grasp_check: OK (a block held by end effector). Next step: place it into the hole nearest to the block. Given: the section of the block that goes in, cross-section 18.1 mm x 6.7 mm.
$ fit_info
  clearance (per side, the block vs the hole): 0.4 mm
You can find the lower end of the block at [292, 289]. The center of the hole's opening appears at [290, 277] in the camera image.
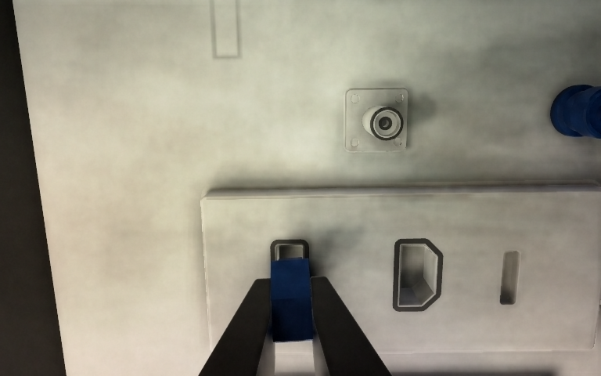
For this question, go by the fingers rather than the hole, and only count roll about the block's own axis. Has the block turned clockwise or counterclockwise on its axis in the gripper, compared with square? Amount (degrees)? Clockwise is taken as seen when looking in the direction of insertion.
Counterclockwise, 1 degree

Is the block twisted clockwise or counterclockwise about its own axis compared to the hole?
Counterclockwise

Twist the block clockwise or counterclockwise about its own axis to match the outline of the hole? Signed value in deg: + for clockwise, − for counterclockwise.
3

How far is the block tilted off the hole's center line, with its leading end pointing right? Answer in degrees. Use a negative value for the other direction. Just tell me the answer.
0

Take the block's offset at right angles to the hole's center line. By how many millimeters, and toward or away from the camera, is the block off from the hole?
1.7 mm away from the camera.

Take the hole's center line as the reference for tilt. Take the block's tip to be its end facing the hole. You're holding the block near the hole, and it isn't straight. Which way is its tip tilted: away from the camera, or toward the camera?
away
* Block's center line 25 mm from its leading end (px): [291, 318]
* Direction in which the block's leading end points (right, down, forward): [-0.01, -0.03, 1.00]
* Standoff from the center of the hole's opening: 4.5 mm
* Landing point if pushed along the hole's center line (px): [292, 282]
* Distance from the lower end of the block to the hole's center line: 1.9 mm
